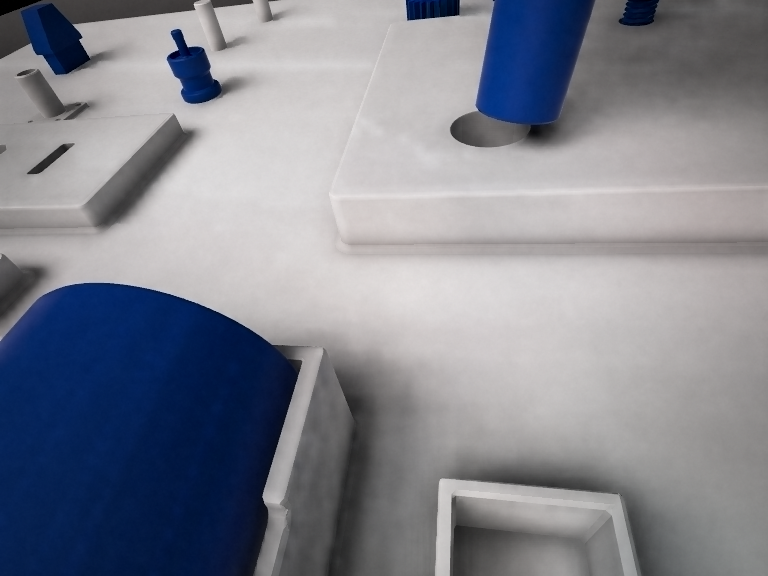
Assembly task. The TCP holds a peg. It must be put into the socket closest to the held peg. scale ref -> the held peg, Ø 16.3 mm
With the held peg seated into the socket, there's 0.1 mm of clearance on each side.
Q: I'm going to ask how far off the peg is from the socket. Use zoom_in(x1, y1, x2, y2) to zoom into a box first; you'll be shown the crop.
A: zoom_in(340, 0, 610, 270)
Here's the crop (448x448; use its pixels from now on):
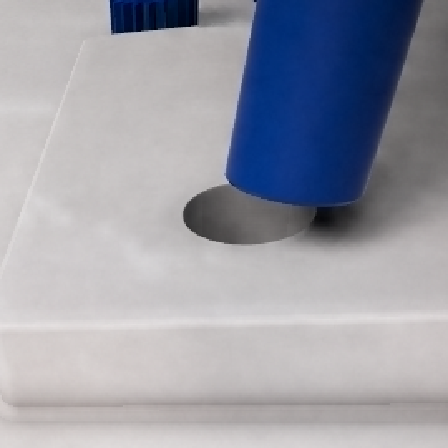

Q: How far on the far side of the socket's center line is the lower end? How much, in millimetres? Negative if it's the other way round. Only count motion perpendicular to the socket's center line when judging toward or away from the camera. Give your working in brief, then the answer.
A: Lower end at (292, 185), socket at (248, 210)
Gap along the axis ≈ 5.6 mm
Pushed straight in, it lands at (287, 230)
Its miss has a component of 20.2 px to the near side
Scale that way ≈ 3.91 px/mm
Offset = 20.2 / 3.91 = 5.2 mm
So: -5.2

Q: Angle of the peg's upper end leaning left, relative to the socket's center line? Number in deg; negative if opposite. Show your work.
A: Lower end at (292, 185)
10 mm back along its center line: (315, 91)
If it were straight, that would be at (302, 95)
The difference has a component of 13.8 px right
At about 9.6 px/mm, that's 13.8 / 9.6 = 1.4 mm
Its upper end leans asin(1.4 / 10) = 8° that way, so its lower end points left
So: -8

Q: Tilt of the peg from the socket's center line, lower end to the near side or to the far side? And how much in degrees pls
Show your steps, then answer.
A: If it were straight, the peg would be seen about 64° from end-on
It's seen about 76° from end-on
Its upper end leans 76 - 64 = 12° to the far side, so its lower end points to the near side
So: 12° to the near side

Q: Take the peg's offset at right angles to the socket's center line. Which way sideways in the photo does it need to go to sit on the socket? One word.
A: left

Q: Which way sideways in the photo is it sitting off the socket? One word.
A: right

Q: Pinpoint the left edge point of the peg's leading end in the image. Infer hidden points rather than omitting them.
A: (223, 177)

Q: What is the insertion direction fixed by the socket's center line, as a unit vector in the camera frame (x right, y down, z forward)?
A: [0.12, 0.67, 0.73]

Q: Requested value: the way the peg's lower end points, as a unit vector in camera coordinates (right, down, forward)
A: [-0.06, 0.78, 0.62]

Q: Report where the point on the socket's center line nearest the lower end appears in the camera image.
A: (250, 167)
